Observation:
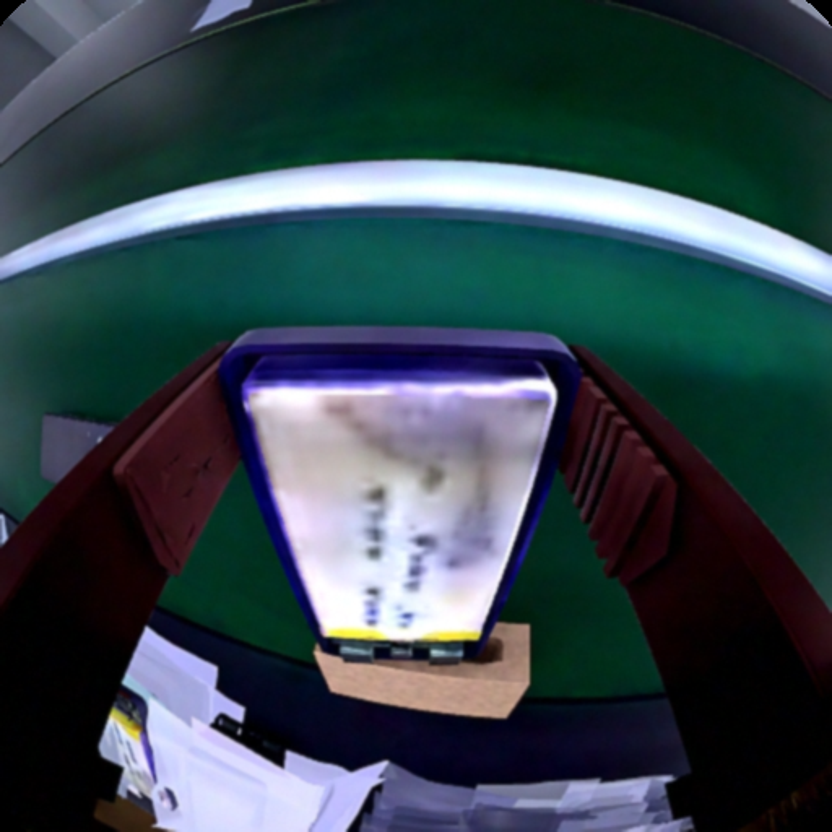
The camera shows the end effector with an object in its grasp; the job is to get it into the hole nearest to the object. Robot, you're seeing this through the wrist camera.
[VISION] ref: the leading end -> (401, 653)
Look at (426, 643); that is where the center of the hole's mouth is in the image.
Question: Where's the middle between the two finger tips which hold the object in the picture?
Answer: (399, 390)
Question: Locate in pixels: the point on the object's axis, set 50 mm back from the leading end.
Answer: (400, 601)
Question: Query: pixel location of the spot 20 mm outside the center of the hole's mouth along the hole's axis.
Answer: (428, 621)
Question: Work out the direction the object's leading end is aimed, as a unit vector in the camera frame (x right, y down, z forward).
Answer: [-0.02, 0.81, 0.58]
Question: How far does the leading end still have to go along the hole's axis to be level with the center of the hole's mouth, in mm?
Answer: 2.3 mm
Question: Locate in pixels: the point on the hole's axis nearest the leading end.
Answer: (426, 641)
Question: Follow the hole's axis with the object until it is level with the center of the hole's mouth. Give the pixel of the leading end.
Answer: (401, 655)
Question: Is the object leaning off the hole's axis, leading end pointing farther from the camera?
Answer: Yes
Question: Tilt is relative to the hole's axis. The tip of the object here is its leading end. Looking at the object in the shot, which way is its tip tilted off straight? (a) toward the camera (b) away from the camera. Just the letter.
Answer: b
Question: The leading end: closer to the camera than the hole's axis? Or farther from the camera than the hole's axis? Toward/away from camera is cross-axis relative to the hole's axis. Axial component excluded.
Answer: Closer
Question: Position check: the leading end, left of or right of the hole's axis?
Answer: Left
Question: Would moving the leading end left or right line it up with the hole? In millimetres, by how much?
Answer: Right, 10.7 mm
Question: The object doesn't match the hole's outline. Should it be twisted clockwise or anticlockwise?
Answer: clockwise
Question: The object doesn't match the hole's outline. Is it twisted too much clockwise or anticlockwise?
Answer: anticlockwise
